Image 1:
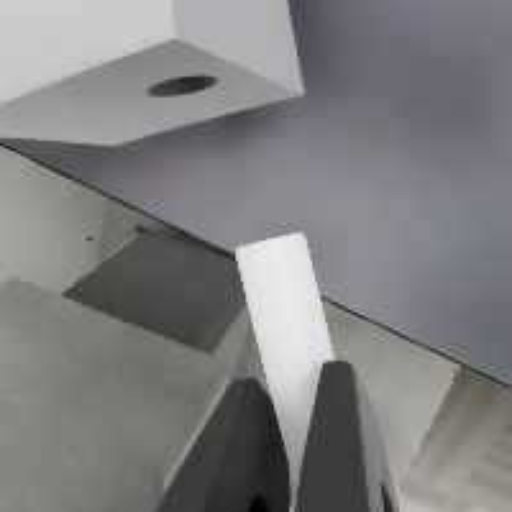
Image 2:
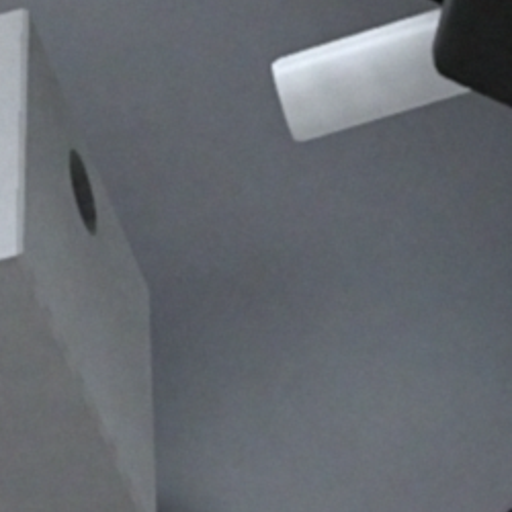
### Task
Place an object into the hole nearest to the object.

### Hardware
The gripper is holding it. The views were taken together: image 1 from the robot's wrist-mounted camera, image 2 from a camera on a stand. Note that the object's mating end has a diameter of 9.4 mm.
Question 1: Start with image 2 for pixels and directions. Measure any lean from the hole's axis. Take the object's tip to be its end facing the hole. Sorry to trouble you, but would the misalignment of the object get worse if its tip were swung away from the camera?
No
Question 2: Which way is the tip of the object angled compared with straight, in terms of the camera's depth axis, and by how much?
Toward the camera, 3°
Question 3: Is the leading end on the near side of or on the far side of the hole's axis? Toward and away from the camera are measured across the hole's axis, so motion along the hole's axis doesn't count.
Far side
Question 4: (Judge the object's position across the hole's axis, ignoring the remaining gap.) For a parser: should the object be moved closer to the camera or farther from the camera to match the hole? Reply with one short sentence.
It should be moved closer to the camera.
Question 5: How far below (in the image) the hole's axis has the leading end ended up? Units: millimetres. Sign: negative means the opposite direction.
-4
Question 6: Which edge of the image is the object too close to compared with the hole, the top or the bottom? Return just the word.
top
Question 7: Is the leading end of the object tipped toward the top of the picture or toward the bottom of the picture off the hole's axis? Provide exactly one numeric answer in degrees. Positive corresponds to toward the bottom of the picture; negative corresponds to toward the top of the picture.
3
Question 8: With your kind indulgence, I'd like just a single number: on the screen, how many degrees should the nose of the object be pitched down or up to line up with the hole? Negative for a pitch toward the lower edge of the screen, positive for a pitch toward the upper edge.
+3°
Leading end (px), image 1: (269, 240)
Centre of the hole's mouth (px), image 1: (182, 86)
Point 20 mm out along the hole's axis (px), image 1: (206, 227)
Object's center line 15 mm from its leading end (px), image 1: (295, 349)
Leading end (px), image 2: (284, 102)
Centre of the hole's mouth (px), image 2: (83, 192)
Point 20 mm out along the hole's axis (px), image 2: (257, 148)
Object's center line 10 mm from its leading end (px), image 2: (371, 75)
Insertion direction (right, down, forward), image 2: [-0.92, 0.22, 0.31]
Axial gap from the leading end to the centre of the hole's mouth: 23 mm
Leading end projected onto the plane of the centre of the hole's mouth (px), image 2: (86, 152)
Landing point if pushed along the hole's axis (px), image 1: (239, 72)
